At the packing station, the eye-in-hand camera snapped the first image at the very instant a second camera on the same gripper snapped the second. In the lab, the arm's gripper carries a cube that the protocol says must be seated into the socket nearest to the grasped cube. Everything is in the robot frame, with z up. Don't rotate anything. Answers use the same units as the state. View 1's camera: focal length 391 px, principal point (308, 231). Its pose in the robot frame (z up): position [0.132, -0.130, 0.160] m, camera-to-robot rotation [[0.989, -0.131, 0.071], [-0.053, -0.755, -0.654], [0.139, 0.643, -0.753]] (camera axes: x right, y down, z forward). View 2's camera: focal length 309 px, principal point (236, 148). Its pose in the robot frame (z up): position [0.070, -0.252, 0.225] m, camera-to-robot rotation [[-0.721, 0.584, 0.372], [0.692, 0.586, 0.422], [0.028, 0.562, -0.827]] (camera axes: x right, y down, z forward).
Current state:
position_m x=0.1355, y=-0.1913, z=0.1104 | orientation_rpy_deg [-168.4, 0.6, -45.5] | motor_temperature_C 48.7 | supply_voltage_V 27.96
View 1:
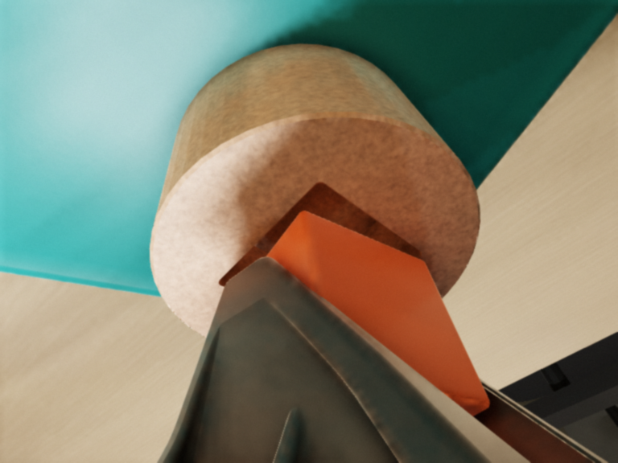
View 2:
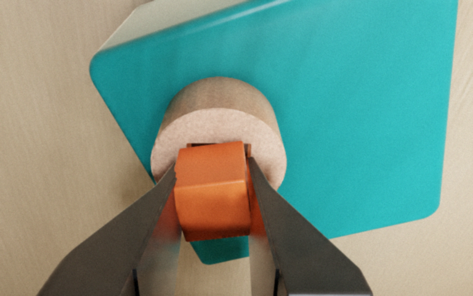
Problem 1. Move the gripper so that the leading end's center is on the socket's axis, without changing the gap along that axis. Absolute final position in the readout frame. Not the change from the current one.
x=0.1357, y=-0.1893, z=0.1104

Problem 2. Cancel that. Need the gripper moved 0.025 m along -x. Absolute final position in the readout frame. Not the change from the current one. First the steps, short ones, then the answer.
Now at x=0.1355, y=-0.1913, z=0.1104
Move by x=-0.0250, y=0.0000, z=0.0000
x: 0.1355 - 0.0250 = 0.1105
y: -0.1913 + 0.0000 = -0.1913
z: 0.1104 + 0.0000 = 0.1104
So: x=0.1105, y=-0.1913, z=0.1104
